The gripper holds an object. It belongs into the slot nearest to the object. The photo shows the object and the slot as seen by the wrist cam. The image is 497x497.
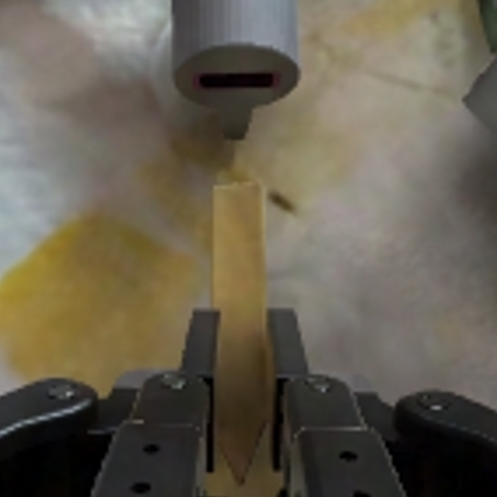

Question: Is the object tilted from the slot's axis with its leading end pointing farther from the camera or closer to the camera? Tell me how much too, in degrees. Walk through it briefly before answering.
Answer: If it were straight, the object would be seen about 70° from end-on
It's seen about 69° from end-on
Its tail end leans 70 - 69 = 1° closer to the camera, so its leading end points farther from the camera
So: 1° farther
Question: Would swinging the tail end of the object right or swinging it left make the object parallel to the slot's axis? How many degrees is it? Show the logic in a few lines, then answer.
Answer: Leading end at (237, 184)
50 mm back along its center line: (240, 381)
If it were straight, that would be at (242, 381)
The difference has a component of 2.8 px left
At about 4.1 px/mm, that's 2.8 / 4.1 = 0.7 mm
Its tail end leans asin(0.7 / 50) = 1° that way, so its leading end points right
So: 1° right
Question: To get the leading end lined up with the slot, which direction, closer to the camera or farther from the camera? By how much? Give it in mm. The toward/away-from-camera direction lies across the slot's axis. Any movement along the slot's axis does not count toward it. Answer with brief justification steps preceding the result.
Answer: Leading end at (237, 184), slot at (236, 81)
Gap along the axis ≈ 23.0 mm
Pushed straight in, it lands at (235, 99)
Its miss has a component of 18.3 px farther from the camera
Scale that way ≈ 1.95 px/mm
Offset = 18.3 / 1.95 = 9.4 mm
So: 9.4 mm closer
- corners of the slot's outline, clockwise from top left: (199, 74), (274, 72), (272, 87), (200, 88)
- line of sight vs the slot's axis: 62°
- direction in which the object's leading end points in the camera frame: [-0.01, -0.99, 0.15]
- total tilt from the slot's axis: 1°
